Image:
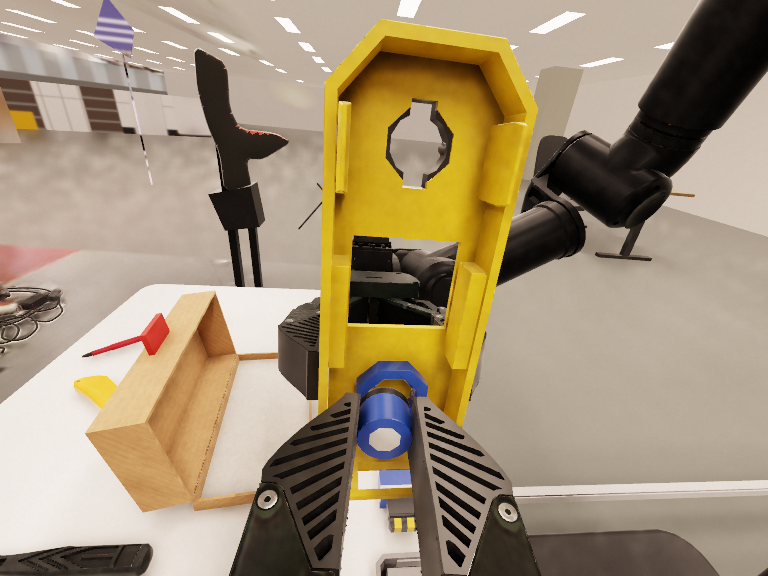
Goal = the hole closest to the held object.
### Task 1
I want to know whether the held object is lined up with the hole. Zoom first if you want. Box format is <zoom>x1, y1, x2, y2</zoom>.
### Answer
<zoom>270, 290, 450, 470</zoom>
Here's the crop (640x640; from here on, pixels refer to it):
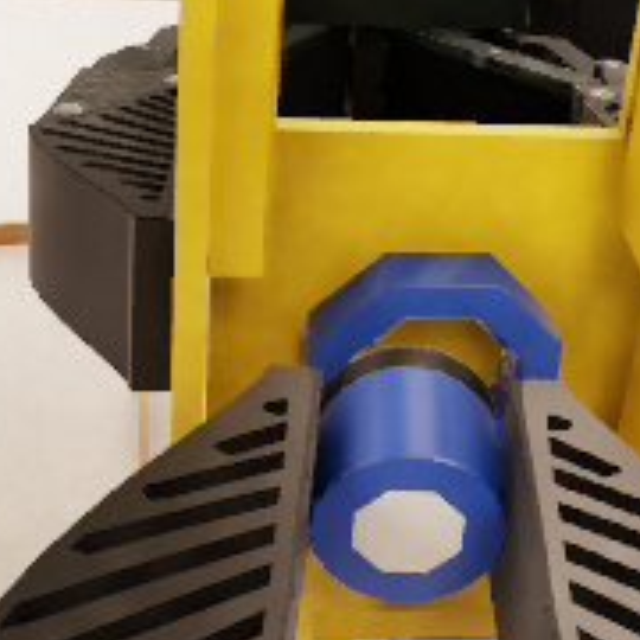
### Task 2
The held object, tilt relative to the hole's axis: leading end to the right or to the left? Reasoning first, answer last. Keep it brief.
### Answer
Leading end at (405, 404)
10 mm back along its center line: (406, 465)
If it were straight, that would be at (415, 464)
The difference has a component of 8.4 px to the left
At about 8.55 px/mm, that's 8.4 / 8.55 = 1.0 mm
Its back end leans asin(1.0 / 10) = 6° that way, so its leading end points to the right
=> right
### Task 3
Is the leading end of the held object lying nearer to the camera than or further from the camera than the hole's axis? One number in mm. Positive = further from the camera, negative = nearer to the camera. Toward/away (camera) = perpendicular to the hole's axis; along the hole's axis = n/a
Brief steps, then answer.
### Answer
Leading end at (405, 404), hole at (432, 390)
Gap along the axis ≈ 15.7 mm
Pushed straight in, it lands at (392, 323)
Its miss has a component of 73.4 px nearer to the camera
Scale that way ≈ 5.68 px/mm
Offset = 73.4 / 5.68 = 12.9 mm
=> -12.9
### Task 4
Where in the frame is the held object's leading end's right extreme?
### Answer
(488, 394)
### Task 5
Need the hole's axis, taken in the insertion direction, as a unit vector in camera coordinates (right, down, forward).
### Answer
[-0.11, -0.38, 0.92]
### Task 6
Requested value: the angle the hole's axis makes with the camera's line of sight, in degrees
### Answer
42
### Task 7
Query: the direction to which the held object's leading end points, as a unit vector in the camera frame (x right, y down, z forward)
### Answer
[-0.02, -0.39, 0.92]
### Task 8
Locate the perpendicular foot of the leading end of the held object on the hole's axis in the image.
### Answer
(448, 475)
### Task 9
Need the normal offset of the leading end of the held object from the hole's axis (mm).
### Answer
13.5
